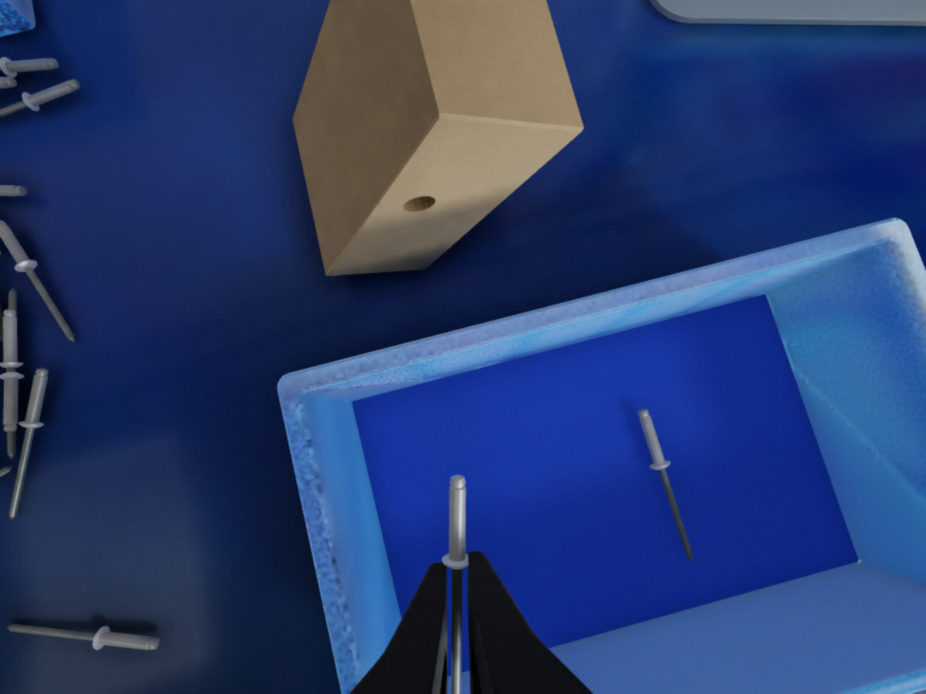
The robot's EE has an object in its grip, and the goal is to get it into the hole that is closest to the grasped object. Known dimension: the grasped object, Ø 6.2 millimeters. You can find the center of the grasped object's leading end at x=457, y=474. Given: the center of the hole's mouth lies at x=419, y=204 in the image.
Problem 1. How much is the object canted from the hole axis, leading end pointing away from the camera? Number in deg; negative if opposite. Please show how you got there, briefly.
If it were straight, the object would be seen about 96° from end-on
It's seen about 107° from end-on
Its back end leans 107 - 96 = 11° farther from the camera, so its leading end points closer to the camera
Answer: -11
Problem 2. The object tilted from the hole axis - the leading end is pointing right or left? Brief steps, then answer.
Leading end at x=457, y=474
30 mm back along its center line: x=456, y=620
If it were straight, that would be at x=494, y=630
The difference has a component of 36.1 px left
At about 5.1 px/mm, that's 36.1 / 5.1 = 7.1 mm
Its back end leans asin(7.1 / 30) = 14° that way, so its leading end points right
Answer: Right
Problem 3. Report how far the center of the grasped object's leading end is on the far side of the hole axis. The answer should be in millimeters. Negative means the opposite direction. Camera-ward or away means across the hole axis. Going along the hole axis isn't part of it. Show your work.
Leading end at x=457, y=474, hole at x=419, y=204
Gap along the axis ≈ 60.2 mm
Pushed straight in, it lands at x=391, y=195
Its miss has a component of 14.8 px closer to the camera
Scale that way ≈ 1.95 px/mm
Offset = 14.8 / 1.95 = 7.6 mm
Answer: -7.6
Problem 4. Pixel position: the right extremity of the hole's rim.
x=435, y=200
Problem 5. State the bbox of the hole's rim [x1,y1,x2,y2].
[403, 196, 435, 211]
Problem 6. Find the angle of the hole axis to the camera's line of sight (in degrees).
66 degrees
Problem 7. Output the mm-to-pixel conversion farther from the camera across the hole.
1.8
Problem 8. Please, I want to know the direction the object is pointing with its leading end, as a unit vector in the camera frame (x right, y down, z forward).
[0.01, -1.00, -0.06]
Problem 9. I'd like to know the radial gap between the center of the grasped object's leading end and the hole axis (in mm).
9.4 mm
